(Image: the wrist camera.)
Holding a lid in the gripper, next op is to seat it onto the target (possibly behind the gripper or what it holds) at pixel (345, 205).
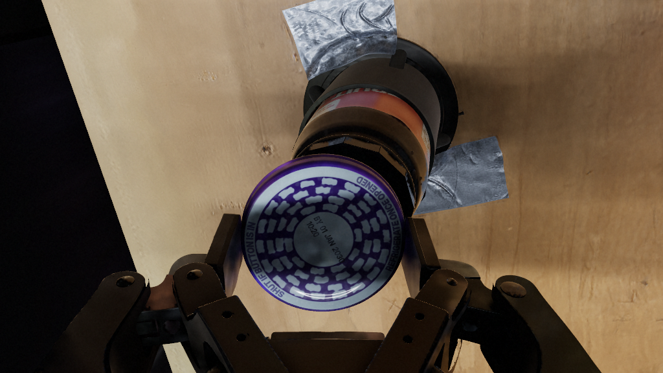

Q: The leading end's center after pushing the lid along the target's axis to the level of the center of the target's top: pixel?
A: (334, 204)
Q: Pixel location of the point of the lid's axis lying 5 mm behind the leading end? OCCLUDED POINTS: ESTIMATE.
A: (323, 237)
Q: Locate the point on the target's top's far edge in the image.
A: (326, 256)
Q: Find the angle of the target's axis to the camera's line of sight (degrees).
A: 30.1°
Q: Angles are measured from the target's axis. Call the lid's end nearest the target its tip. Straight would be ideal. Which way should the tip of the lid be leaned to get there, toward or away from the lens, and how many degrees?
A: Toward the lens, 11.2°
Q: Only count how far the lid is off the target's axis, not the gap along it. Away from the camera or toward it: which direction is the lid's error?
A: Away from the camera.
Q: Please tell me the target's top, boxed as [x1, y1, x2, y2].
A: [282, 143, 413, 261]
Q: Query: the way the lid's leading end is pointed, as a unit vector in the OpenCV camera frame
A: [-0.03, -0.33, 0.94]
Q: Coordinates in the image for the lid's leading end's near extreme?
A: (348, 156)
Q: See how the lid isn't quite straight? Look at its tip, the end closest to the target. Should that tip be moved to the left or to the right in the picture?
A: Right
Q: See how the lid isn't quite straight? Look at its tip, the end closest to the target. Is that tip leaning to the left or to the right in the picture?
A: Left
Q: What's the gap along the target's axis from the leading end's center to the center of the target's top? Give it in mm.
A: 23.9 mm
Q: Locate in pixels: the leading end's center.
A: (323, 232)
